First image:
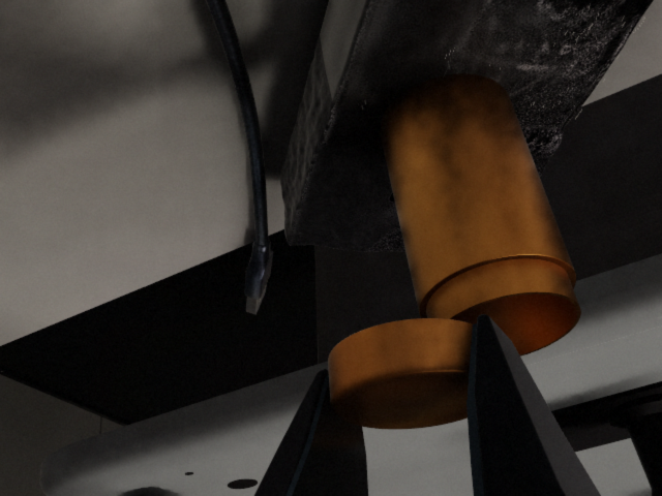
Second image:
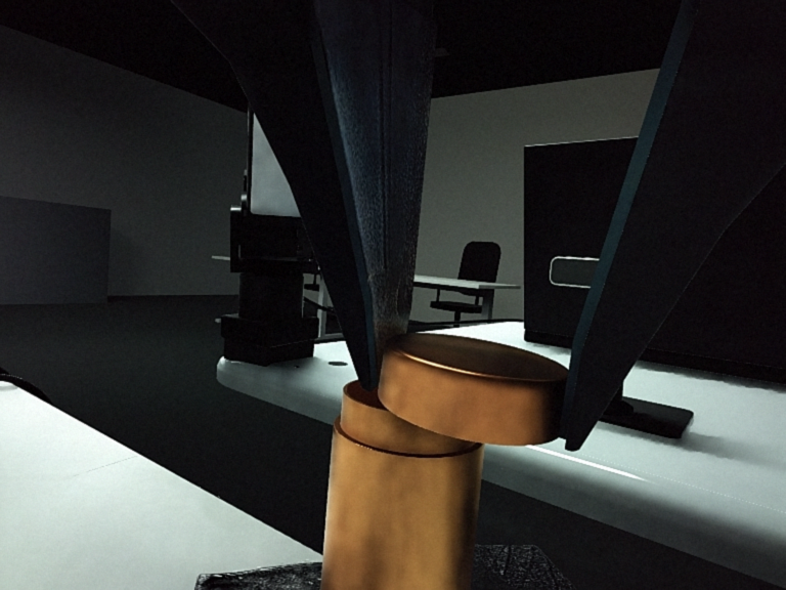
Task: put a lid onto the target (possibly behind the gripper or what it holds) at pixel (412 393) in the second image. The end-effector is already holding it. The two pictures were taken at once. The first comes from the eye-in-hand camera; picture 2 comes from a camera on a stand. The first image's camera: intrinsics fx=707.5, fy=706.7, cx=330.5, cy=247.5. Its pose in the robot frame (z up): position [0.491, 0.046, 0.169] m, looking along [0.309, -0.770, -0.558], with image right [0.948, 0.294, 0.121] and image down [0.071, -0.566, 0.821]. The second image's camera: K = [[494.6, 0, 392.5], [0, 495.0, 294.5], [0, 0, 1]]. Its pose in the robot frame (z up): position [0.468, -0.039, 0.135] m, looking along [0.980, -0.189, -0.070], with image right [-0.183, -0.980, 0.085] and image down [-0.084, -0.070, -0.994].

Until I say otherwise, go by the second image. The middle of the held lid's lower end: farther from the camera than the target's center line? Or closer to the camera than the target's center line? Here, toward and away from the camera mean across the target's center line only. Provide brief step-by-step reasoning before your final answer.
The second image: leading end at (467, 407), target at (412, 393)
The first image: leading end at (410, 354), target at (506, 330)
Let g be the gap along the axis, d the offset away from the second image's camera, and s the offset to the right in the second image
s ≈ 11.3 mm
In the second image it looks -1.5 mm out along the axis: 0.97 g + 0.26 d - 0.01 s = -1.5
In the first image it looks -19.4 mm across the axis (right is positive): 0.6 d - 0.8 s = -19.4
Solving: g = 3.2 mm, d = -17.3 mm
So: Closer

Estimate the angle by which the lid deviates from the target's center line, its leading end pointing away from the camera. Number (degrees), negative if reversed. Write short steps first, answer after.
If it were straight, the lid would be seen about 74° from end-on
It's seen about 73° from end-on
Its rear end leans 74 - 73 = 1° closer to the camera, so its leading end points farther from the camera
So: 1

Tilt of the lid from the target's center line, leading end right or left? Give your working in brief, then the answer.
Leading end at (467, 407)
10 mm back along its center line: (476, 354)
If it were straight, that would be at (473, 353)
The difference has a component of 3.8 px right
At about 5.61 px/mm, that's 3.8 / 5.61 = 0.7 mm
Its rear end leans asin(0.7 / 10) = 4° that way, so its leading end points left
So: Left
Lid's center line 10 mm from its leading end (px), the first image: (416, 402)
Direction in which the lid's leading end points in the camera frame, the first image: [-0.06, -0.85, 0.53]
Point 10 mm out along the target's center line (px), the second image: (416, 348)
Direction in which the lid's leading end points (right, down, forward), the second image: [-0.15, 0.98, 0.10]
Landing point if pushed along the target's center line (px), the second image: (466, 424)
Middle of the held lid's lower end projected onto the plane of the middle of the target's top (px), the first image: (407, 340)

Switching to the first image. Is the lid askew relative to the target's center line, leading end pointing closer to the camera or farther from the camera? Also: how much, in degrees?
1° closer
